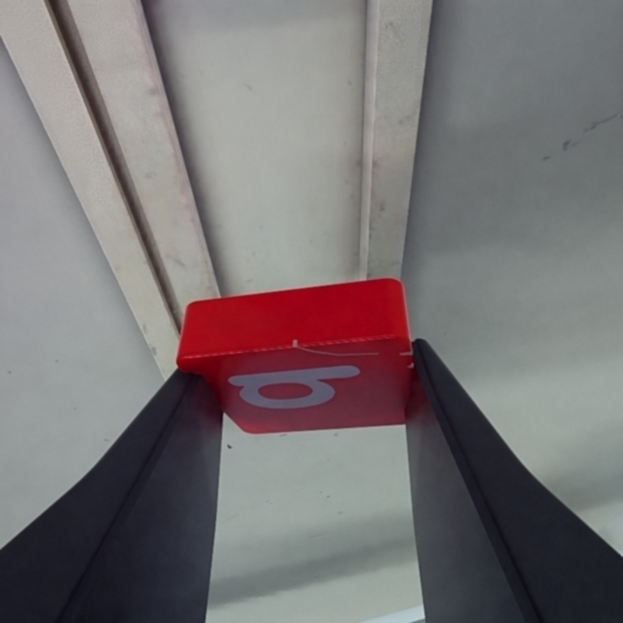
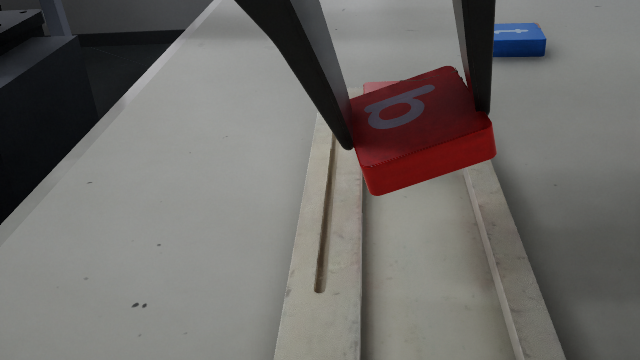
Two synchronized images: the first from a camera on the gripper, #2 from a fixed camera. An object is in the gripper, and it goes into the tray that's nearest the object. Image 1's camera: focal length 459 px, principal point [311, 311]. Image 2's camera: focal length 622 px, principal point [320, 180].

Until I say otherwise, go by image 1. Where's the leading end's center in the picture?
[310, 344]

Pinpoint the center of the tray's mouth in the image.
[289, 241]

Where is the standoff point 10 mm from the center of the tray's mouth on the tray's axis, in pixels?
[298, 271]

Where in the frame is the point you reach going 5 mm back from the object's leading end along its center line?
[310, 371]

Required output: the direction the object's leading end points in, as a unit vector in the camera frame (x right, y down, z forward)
[0.00, -0.84, 0.55]

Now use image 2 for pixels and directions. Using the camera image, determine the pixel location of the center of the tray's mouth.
[423, 234]

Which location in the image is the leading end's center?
[417, 141]

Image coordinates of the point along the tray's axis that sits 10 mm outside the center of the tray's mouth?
[423, 203]

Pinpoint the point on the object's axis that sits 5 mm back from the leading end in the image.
[413, 126]

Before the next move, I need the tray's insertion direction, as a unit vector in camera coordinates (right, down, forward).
[0.06, 0.87, 0.48]

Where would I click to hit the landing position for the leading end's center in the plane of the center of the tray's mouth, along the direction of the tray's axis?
[416, 234]

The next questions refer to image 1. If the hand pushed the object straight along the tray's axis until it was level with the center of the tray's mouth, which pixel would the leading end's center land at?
[280, 242]

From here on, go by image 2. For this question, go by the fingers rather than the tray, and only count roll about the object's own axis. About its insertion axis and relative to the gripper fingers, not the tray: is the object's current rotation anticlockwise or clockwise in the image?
anticlockwise

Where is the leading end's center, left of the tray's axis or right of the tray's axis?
left

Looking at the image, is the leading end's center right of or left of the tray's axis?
left

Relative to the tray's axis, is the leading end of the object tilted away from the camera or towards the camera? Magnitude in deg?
12° away

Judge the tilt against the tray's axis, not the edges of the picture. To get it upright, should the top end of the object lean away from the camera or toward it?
away

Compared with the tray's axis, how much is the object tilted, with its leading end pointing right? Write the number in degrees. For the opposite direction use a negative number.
12

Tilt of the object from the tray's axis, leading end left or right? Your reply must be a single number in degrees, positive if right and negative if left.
12

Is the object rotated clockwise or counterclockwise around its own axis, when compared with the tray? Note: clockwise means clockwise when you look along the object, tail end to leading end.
counterclockwise
